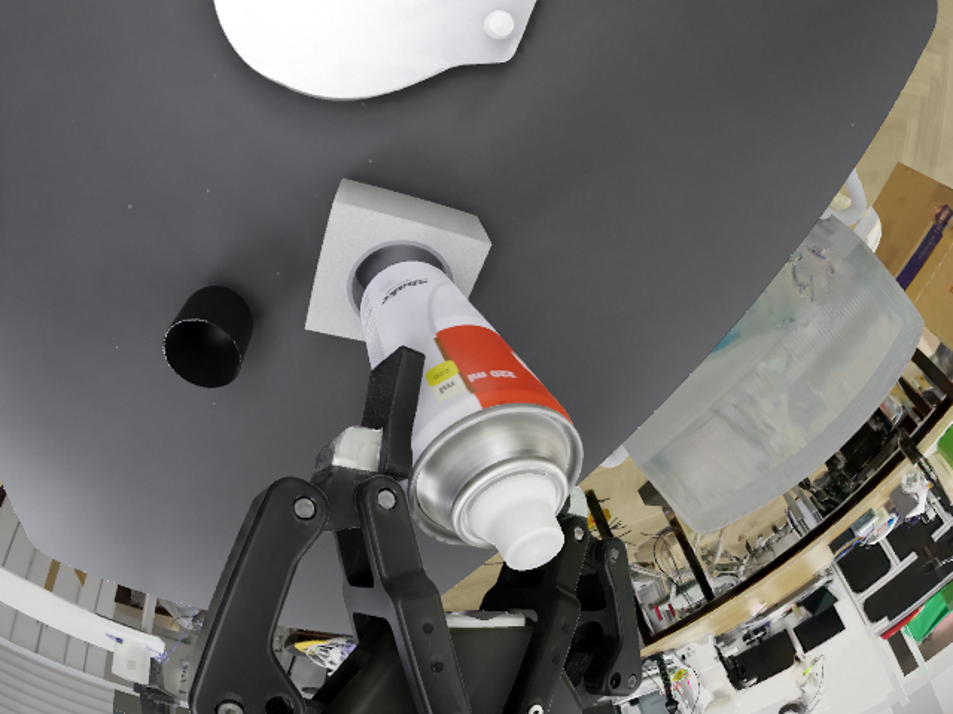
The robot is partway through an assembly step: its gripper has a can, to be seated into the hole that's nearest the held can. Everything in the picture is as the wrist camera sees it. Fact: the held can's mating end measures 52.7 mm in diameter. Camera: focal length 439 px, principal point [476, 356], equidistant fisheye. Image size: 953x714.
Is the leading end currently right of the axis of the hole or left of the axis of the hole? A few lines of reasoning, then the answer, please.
Leading end at [408, 306], hole at [400, 289]
Gap along the axis ≈ 7.1 mm
Pushed straight in, it lands at [407, 299]
Its miss has a component of 6.4 px right
Scale that way ≈ 1.81 px/mm
Offset = 6.4 / 1.81 = 3.5 mm
=> right
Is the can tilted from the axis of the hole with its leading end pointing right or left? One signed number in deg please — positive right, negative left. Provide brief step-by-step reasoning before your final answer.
Leading end at [408, 306]
50 mm back along its center line: [428, 344]
If it were straight, that would be at [414, 364]
The difference has a component of 14.8 px right
At about 2.24 px/mm, that's 14.8 / 2.24 = 6.6 mm
Its tail end leans asin(6.6 / 50) = 8° that way, so its leading end points left
=> -8
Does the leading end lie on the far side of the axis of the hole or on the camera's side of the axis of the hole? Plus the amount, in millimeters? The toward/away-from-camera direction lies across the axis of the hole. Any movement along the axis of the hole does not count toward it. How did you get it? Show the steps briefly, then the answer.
Leading end at [408, 306], hole at [400, 289]
Gap along the axis ≈ 7.1 mm
Pushed straight in, it lands at [407, 299]
Its miss has a component of 11.2 px away from the camera
Scale that way ≈ 1.57 px/mm
Offset = 11.2 / 1.57 = 7.1 mm
=> far side, 7.1 mm
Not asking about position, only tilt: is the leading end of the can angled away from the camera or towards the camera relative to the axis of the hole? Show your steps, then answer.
If it were straight, the can would be seen about 32° from end-on
It's seen about 22° from end-on
Its tail end leans 32 - 22 = 10° towards the camera, so its leading end points away from the camera
=> away
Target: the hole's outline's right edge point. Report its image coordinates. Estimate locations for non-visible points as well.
[449, 285]
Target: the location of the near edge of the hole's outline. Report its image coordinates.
[396, 244]
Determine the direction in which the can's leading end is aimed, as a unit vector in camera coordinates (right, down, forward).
[-0.31, -0.44, 0.84]
